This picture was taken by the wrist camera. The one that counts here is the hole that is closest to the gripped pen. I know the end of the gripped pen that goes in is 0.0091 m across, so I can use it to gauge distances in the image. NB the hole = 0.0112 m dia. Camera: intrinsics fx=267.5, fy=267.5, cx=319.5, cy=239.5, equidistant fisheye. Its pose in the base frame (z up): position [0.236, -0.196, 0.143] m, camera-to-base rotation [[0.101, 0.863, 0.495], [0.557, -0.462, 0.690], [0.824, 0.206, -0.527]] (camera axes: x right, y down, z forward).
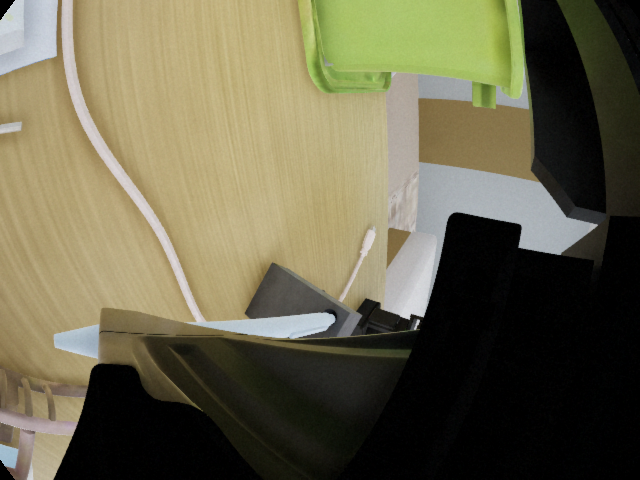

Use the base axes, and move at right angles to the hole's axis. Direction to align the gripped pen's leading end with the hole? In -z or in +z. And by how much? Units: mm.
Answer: -z, 2.3 mm

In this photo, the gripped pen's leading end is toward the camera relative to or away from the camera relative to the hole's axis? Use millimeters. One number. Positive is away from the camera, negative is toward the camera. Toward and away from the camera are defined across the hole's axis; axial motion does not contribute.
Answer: -2.1

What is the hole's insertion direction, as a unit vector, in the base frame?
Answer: [0.73, 0.69, 0.00]

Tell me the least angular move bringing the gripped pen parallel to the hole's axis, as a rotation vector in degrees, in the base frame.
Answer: [2, -2, -7]

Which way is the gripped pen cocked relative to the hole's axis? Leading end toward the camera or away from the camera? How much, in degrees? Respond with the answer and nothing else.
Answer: away, 2 degrees

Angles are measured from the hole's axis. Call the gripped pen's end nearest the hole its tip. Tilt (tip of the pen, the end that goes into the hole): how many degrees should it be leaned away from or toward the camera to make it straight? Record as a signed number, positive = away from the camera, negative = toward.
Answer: -2°

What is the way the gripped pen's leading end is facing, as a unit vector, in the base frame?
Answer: [0.64, 0.76, -0.06]
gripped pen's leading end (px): (330, 318)
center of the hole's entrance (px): (328, 317)
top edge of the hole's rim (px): (330, 308)
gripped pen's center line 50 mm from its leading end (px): (287, 326)
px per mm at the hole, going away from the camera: 1.4
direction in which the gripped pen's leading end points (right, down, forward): [0.44, 0.19, 0.88]
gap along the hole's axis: 1.5 mm
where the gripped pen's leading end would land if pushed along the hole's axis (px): (331, 319)
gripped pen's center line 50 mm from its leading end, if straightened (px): (286, 313)
